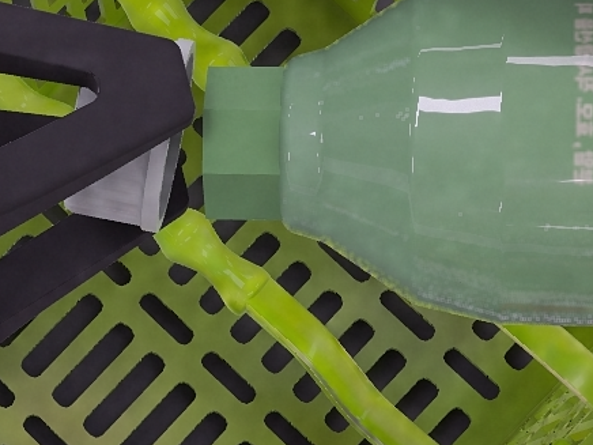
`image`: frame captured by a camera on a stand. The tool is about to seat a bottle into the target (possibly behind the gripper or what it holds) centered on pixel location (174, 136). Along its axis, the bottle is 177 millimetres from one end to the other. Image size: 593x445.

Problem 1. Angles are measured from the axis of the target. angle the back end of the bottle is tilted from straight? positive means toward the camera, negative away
+3°

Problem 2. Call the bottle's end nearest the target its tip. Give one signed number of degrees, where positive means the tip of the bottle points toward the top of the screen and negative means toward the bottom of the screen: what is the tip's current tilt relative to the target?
-10
